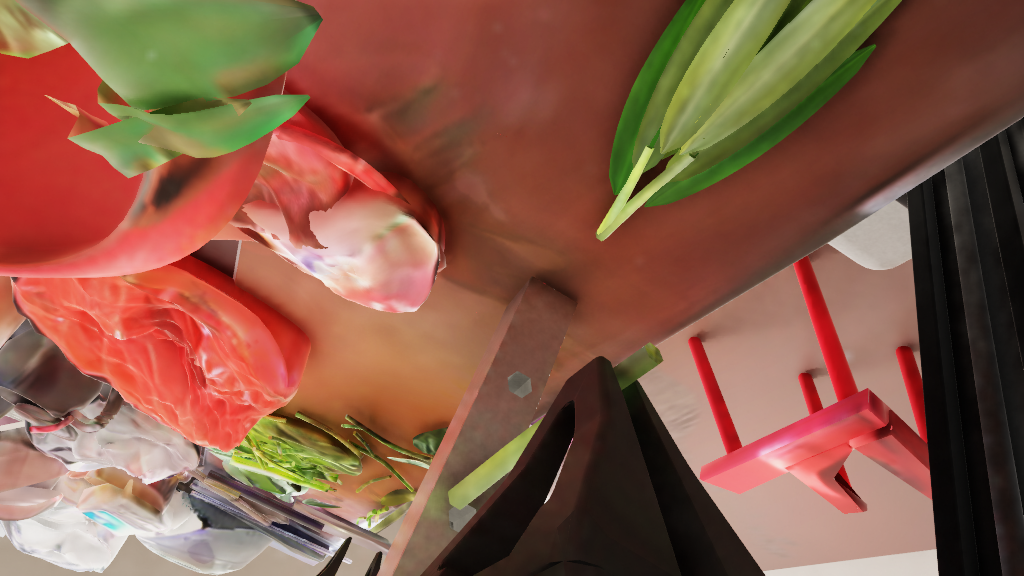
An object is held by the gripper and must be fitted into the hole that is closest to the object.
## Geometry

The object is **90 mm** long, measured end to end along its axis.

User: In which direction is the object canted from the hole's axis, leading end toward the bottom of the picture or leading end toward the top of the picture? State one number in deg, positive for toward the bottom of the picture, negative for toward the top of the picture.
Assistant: 12

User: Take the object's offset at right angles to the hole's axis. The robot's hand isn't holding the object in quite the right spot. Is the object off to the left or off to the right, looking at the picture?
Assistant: It's off to the left.

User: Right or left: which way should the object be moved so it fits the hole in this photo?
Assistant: right

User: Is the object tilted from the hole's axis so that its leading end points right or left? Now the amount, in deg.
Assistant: Left, 14°

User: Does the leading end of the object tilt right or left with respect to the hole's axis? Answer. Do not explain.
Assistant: Left

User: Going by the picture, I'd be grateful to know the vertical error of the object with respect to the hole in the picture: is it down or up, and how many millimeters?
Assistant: Up, 4.8 mm
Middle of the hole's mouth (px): [463, 518]
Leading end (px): [457, 498]
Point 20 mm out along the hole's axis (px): [483, 506]
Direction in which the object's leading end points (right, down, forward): [-0.58, 0.58, 0.57]
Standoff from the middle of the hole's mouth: 6.6 mm
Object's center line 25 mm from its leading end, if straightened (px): [484, 480]
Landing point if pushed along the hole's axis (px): [451, 502]
